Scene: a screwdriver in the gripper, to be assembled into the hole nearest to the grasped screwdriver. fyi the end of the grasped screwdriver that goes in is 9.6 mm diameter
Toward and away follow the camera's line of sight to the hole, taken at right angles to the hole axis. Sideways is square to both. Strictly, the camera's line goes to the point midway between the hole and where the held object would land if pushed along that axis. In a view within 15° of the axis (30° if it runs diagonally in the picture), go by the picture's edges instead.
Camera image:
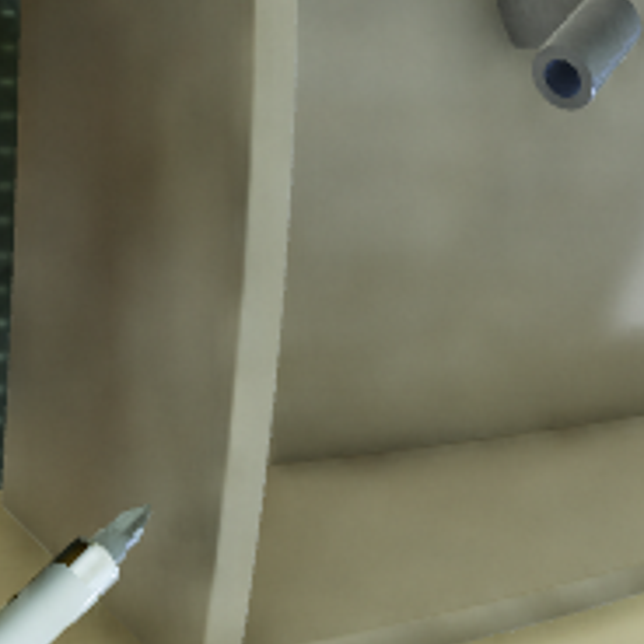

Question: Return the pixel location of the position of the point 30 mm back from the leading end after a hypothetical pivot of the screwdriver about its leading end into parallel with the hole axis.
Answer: [19, 624]
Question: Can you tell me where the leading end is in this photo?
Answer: [150, 506]
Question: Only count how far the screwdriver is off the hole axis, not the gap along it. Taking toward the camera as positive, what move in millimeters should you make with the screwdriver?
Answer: -2 mm
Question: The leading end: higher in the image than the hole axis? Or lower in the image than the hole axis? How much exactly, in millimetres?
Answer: 0 mm
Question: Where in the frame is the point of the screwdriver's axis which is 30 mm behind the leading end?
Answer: [22, 628]
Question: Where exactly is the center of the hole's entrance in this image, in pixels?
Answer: [562, 78]
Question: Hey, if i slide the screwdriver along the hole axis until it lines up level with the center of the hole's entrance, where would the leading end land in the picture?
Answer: [566, 73]
